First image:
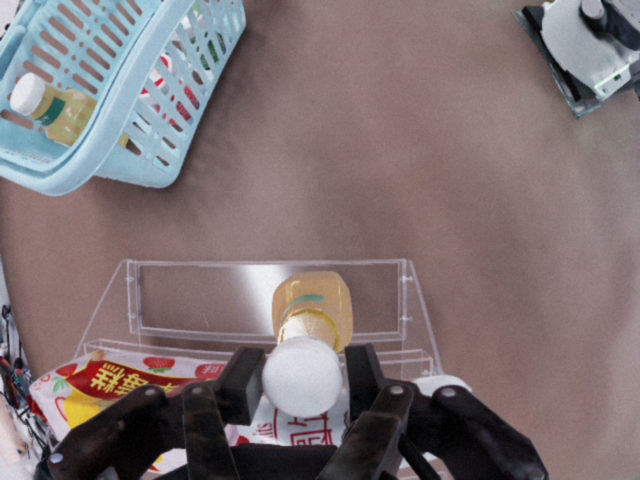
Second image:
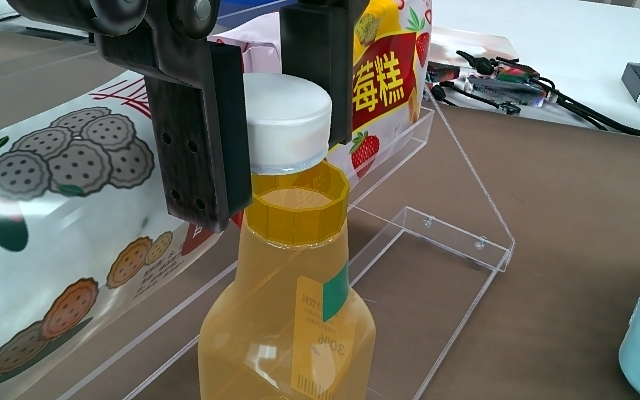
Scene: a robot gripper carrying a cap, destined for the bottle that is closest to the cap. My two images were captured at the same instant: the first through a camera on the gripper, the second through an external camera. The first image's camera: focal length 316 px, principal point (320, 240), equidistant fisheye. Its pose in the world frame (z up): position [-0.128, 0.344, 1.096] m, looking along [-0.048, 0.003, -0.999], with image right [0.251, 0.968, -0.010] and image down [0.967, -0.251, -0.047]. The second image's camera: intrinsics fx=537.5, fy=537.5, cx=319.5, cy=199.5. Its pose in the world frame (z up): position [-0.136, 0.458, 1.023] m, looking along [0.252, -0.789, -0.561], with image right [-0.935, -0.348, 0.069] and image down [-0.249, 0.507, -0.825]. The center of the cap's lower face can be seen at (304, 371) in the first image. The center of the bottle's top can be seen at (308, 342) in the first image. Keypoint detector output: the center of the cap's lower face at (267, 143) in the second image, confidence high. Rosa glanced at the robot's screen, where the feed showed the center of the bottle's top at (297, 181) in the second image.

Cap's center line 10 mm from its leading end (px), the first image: (302, 378)
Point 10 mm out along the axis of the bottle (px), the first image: (307, 347)
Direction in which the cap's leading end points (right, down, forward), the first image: [0.02, 0.06, 1.00]
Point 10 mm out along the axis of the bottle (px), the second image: (298, 153)
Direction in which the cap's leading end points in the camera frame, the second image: [-0.09, 0.83, 0.56]
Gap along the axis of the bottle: 7.5 mm
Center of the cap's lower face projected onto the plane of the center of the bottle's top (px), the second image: (267, 164)
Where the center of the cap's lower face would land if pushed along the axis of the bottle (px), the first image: (304, 366)
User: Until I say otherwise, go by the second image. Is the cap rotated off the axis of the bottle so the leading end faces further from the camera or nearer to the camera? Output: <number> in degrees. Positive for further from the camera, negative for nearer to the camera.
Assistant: 0
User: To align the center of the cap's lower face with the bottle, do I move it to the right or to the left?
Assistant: Right
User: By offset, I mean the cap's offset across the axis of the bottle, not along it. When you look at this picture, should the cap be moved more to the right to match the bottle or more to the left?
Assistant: right
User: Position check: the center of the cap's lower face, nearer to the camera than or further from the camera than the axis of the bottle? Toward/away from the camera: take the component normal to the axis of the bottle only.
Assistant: Further
